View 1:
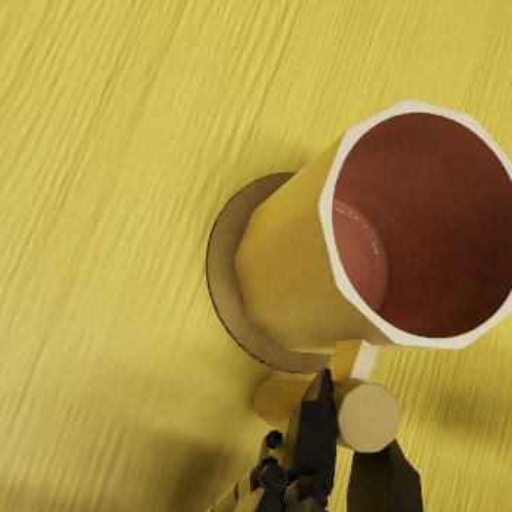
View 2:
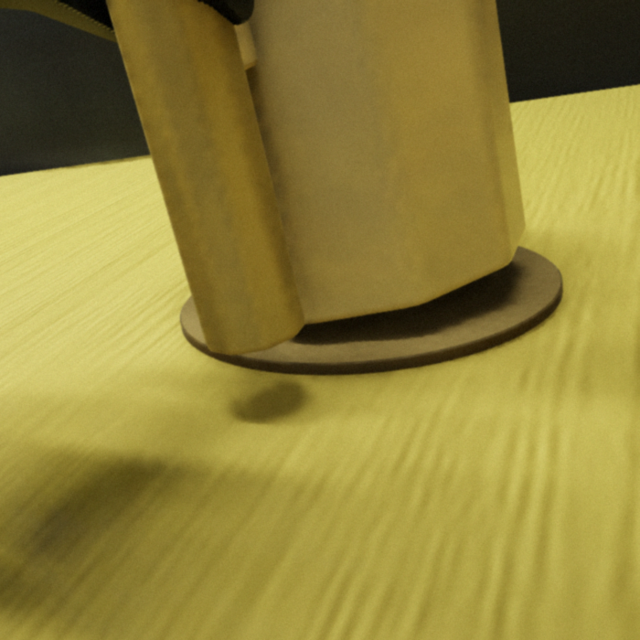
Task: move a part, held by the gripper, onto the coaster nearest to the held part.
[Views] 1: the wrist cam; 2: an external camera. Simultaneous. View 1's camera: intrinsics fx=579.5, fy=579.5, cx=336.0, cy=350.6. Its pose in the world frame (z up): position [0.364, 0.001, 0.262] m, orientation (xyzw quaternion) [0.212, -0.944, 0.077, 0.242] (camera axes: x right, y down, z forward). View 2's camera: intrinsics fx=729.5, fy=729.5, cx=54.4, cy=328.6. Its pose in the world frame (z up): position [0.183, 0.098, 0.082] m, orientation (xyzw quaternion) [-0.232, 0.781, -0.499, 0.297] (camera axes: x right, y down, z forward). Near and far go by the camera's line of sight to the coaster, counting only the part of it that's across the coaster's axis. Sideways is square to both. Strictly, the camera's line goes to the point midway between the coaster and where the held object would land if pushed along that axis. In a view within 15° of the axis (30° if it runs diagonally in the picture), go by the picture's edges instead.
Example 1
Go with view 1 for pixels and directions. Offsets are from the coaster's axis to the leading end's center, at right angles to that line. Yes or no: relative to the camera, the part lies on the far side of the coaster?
Yes

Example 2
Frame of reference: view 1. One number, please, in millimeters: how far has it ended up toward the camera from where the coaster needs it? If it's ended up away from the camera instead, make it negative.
-2 mm

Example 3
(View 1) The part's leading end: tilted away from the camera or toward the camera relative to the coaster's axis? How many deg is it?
6 degrees away

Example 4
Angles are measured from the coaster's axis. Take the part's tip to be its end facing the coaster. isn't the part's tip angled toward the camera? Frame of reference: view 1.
no
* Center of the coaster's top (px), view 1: (306, 272)
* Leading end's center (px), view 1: (317, 271)
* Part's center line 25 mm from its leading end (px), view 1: (338, 263)
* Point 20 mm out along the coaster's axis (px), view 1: (325, 265)
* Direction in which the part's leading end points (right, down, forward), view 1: [-0.40, 0.02, 0.91]
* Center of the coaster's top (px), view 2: (352, 288)
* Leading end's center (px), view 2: (357, 261)
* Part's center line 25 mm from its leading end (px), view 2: (339, 178)
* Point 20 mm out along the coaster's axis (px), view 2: (344, 222)
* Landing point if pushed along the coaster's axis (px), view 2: (360, 287)
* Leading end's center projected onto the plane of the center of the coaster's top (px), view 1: (310, 274)
